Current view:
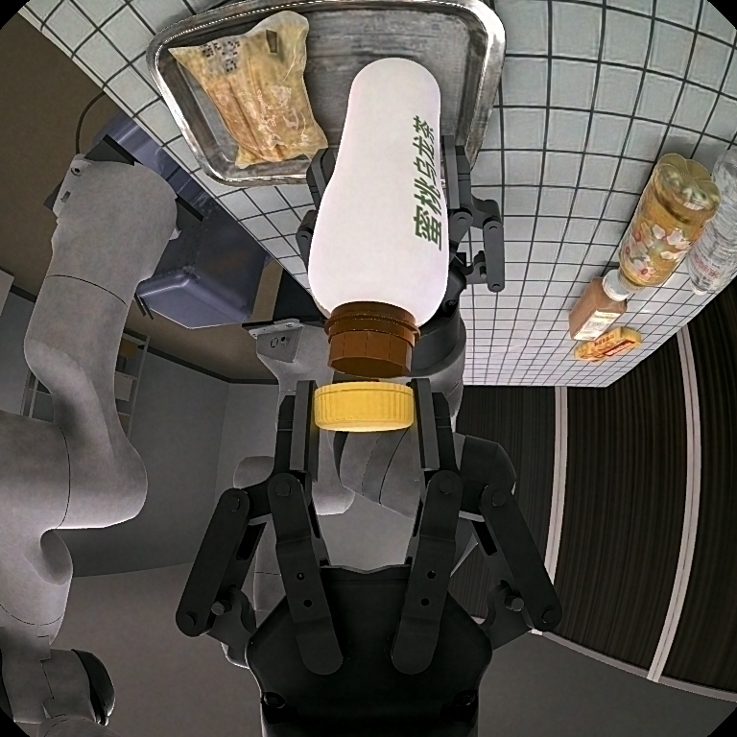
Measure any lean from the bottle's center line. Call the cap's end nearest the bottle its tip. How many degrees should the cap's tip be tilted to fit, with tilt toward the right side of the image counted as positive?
6°

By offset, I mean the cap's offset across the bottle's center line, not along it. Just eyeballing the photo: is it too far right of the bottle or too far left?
It's too far left.

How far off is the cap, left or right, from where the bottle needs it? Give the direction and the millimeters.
1 mm left

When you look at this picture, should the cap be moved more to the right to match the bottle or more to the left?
right
